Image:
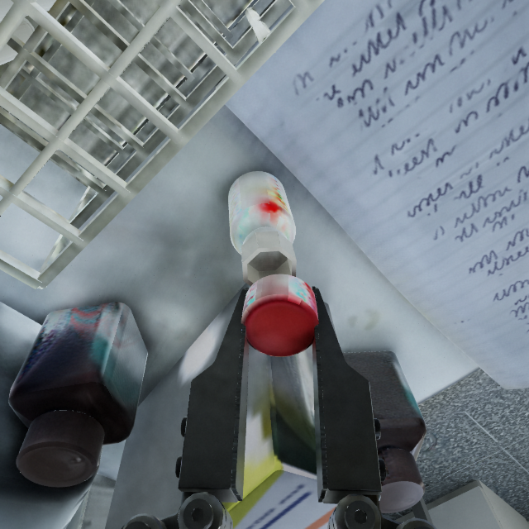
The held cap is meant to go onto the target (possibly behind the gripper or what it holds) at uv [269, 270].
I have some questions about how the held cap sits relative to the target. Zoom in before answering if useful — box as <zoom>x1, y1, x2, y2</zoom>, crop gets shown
<zoom>210, 190, 380, 360</zoom>
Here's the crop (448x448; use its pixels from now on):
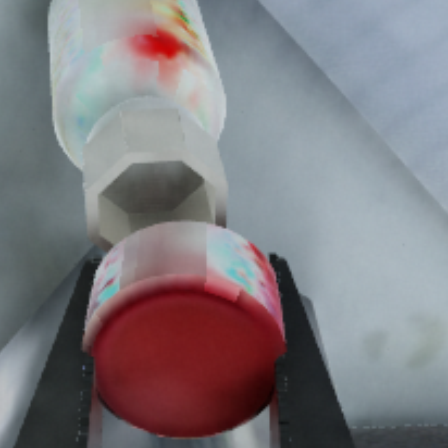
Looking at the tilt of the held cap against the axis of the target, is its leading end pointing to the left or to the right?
Right
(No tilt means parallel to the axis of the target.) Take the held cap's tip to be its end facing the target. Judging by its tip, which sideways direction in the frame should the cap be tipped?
Left
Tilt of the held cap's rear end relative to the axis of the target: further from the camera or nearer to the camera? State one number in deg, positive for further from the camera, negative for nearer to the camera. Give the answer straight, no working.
-6
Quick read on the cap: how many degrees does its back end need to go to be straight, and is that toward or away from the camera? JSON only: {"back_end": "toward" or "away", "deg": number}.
{"back_end": "away", "deg": 6}
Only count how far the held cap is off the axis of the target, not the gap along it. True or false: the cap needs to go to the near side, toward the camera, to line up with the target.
True
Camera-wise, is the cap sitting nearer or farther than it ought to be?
farther
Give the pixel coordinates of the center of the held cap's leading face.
[185, 300]
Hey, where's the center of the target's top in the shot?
[156, 210]
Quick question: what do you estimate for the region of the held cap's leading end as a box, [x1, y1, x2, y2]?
[91, 218, 281, 375]
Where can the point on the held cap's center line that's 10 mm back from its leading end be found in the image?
[184, 350]
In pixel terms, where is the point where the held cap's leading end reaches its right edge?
[281, 289]
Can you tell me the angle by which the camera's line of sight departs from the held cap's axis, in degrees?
34
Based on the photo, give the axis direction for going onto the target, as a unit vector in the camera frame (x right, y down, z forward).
[-0.09, -0.55, 0.83]
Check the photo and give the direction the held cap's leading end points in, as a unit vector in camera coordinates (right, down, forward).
[0.05, -0.49, 0.87]
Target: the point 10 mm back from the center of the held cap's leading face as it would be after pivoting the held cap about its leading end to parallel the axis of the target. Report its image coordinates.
[196, 355]
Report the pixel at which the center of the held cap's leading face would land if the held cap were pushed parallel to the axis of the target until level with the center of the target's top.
[181, 276]
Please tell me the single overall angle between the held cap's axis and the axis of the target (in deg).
9
